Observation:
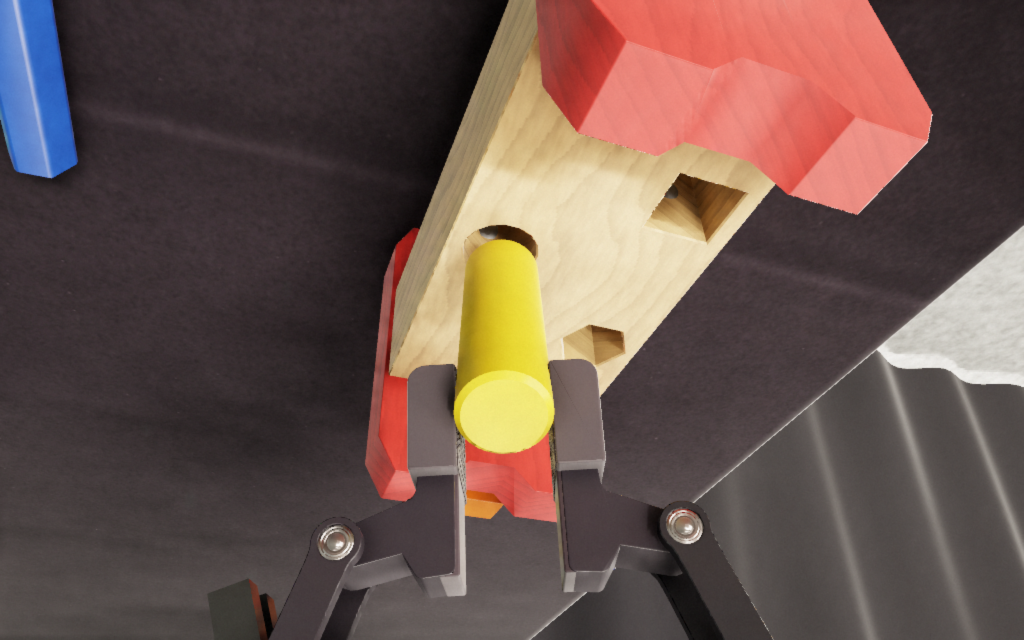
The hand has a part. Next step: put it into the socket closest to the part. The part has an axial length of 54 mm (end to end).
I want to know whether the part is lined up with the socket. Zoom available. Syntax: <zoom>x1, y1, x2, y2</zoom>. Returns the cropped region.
<zoom>300, 160, 720, 580</zoom>
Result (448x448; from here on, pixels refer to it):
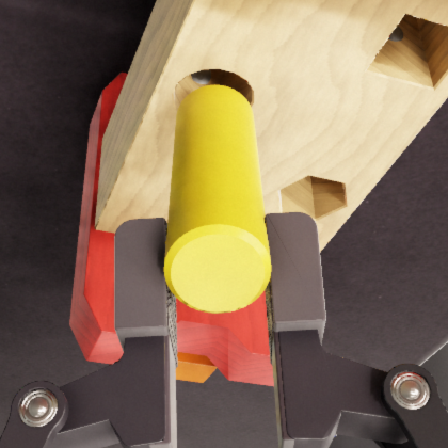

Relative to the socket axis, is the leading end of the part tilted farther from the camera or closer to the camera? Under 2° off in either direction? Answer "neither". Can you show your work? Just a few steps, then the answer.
If it were straight, the part would be seen about 48° from end-on
It's seen about 24° from end-on
Its back end leans 48 - 24 = 24° closer to the camera, so its leading end points farther from the camera
Answer: farther

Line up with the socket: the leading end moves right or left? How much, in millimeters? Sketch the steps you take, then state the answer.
Leading end at (214, 119), socket at (213, 98)
Gap along the axis ≈ 5.8 mm
Pushed straight in, it lands at (214, 98)
Its miss has a component of 1.3 px right
Scale that way ≈ 4.87 px/mm
Offset = 1.3 / 4.87 = 0.3 mm
Answer: 0.3 mm left

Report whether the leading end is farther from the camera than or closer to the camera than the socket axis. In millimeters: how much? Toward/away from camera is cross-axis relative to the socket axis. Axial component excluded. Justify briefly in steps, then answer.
Leading end at (214, 119), socket at (213, 98)
Gap along the axis ≈ 5.8 mm
Pushed straight in, it lands at (214, 98)
Its miss has a component of 0.4 px closer to the camera
Scale that way ≈ 3.36 px/mm
Offset = 0.4 / 3.36 = 0.1 mm
Answer: 0.1 mm closer
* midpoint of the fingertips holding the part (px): (218, 246)
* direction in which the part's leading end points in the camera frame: [-0.02, -0.47, 0.88]
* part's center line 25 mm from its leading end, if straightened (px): (217, 221)
